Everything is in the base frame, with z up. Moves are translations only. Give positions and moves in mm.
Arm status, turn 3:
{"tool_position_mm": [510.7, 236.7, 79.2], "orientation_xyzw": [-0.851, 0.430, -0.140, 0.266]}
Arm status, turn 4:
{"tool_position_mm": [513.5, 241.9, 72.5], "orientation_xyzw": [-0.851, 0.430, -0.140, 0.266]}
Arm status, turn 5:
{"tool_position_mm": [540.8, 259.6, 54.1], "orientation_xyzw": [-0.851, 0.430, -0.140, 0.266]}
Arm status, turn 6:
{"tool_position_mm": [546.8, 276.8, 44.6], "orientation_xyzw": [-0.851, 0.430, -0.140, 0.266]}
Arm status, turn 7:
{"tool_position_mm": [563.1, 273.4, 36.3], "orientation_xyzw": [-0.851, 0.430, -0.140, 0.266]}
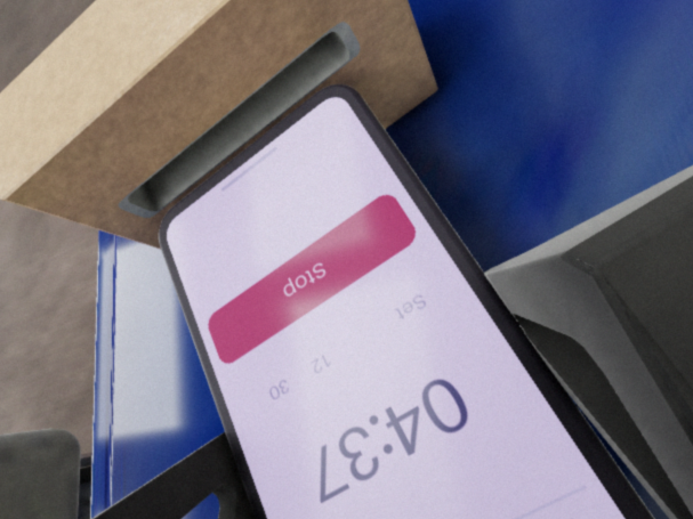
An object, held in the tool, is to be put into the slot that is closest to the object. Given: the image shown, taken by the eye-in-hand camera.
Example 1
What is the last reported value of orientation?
[-0.851, 0.430, -0.140, 0.266]
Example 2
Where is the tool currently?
[563.1, 273.4, 36.3]
